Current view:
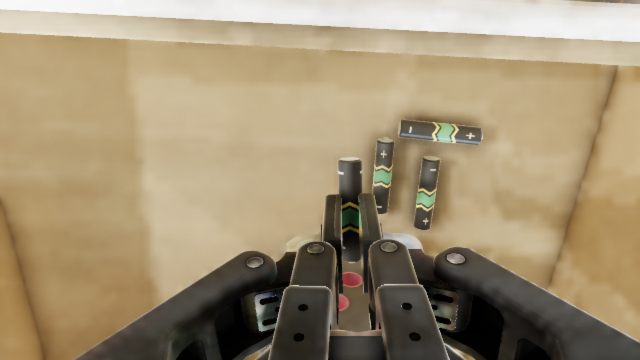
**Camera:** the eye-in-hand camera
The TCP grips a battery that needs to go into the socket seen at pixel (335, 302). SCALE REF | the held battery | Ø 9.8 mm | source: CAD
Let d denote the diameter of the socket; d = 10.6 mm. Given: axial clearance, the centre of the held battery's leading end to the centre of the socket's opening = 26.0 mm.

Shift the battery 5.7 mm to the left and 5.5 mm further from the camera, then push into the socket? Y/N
No. Swing the battery's tail end 5° to the right and 10° nearer to the camera, pivoting on its leading end. Then make that move, and guide it straight in.
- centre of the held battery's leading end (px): x=351, y=261
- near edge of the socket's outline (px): x=334, y=309
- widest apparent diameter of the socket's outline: 23 px
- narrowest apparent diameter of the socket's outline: 15 px
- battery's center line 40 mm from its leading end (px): x=349, y=167
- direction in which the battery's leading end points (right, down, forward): [0.04, 0.98, 0.21]
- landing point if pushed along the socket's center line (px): x=347, y=311
